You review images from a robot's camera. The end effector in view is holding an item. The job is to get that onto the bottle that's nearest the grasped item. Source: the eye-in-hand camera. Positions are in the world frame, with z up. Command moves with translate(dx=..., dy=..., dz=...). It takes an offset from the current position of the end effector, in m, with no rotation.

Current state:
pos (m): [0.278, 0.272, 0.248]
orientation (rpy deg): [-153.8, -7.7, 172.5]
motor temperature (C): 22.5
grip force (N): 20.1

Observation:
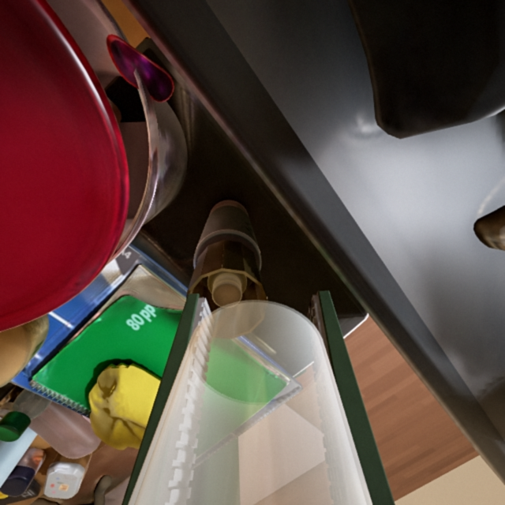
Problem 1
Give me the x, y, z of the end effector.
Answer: [0.278, 0.272, 0.248]

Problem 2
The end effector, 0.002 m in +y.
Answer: translate(dx=0.000, dy=0.002, dz=0.000)

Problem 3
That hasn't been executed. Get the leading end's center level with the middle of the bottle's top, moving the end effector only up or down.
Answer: translate(dx=0.000, dy=0.000, dz=-0.038)
